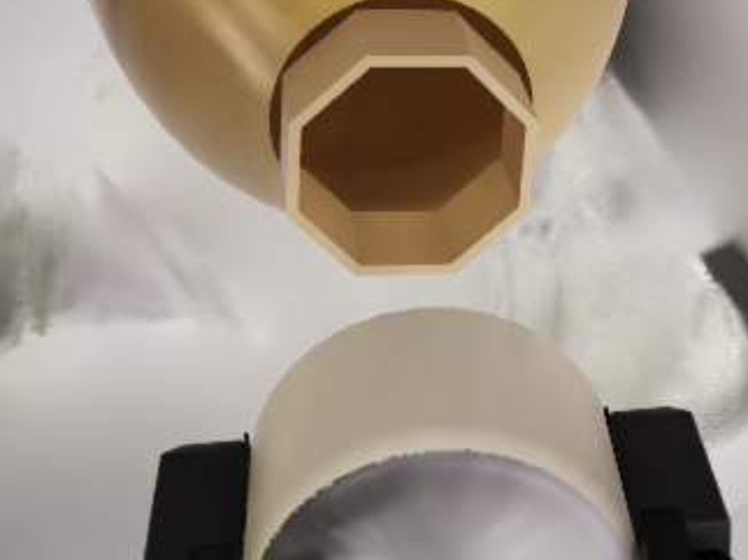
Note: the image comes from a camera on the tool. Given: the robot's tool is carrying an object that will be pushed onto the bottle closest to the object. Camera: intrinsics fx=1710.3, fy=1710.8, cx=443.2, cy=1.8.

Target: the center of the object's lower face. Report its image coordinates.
[431, 459]
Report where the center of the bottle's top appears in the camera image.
[412, 168]
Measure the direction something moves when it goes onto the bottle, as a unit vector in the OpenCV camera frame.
[-0.14, -0.40, 0.91]
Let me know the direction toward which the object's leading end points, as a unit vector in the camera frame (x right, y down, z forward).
[-0.05, -0.34, 0.94]
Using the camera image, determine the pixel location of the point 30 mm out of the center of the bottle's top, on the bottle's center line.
[448, 311]
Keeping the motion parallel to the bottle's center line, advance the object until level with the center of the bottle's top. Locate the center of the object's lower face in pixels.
[393, 277]
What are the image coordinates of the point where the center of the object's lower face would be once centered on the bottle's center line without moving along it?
[454, 335]
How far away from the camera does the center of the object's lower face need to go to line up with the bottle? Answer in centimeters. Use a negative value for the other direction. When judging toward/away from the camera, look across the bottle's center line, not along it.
-1.41
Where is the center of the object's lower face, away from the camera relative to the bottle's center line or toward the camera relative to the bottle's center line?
away
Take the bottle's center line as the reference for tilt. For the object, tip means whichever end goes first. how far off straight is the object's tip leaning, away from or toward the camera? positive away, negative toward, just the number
+5°
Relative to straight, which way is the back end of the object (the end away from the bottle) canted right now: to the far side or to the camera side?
Camera side
